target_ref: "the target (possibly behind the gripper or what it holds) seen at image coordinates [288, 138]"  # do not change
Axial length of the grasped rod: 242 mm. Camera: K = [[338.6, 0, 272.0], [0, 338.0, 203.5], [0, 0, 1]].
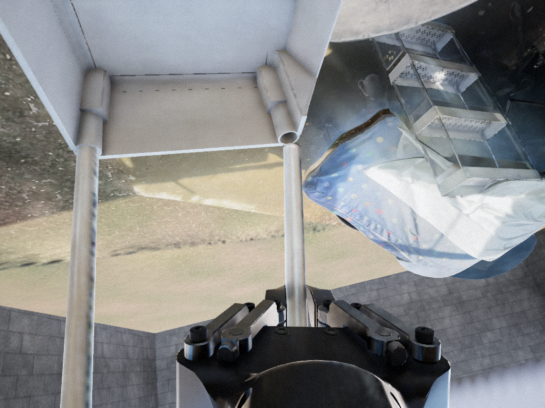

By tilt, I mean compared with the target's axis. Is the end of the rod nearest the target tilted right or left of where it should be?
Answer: right
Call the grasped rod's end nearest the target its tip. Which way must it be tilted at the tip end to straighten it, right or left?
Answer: left
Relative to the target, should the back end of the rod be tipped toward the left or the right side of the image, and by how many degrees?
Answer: Toward the right side, 12 degrees
